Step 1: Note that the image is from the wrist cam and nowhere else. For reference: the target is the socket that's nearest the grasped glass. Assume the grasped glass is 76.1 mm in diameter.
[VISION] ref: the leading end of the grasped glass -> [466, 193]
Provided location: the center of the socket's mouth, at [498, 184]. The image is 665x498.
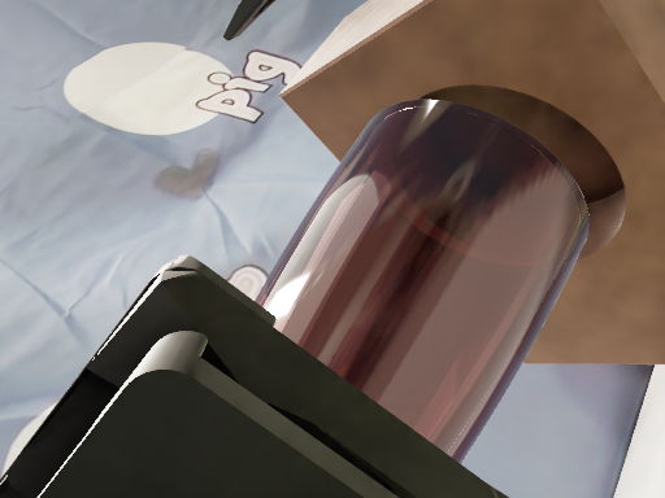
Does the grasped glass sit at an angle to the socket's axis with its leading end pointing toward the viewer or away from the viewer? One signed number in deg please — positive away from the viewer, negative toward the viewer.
-4

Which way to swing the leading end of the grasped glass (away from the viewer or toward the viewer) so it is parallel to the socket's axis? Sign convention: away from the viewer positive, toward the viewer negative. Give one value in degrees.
4

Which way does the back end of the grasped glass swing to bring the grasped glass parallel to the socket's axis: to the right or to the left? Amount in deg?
1 deg right

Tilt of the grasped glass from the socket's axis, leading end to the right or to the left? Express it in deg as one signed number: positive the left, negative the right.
-1

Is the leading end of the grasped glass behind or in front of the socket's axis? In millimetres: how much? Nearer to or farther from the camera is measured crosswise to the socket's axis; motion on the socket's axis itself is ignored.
3.8 mm in front

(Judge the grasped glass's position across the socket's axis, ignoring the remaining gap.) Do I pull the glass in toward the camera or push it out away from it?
Push it out away from the camera, 3.8 mm.
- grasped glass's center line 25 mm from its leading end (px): [431, 253]
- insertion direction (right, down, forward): [0.49, -0.73, 0.47]
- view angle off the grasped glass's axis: 55 deg
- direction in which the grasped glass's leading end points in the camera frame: [0.51, -0.75, 0.41]
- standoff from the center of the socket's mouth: 12.5 mm
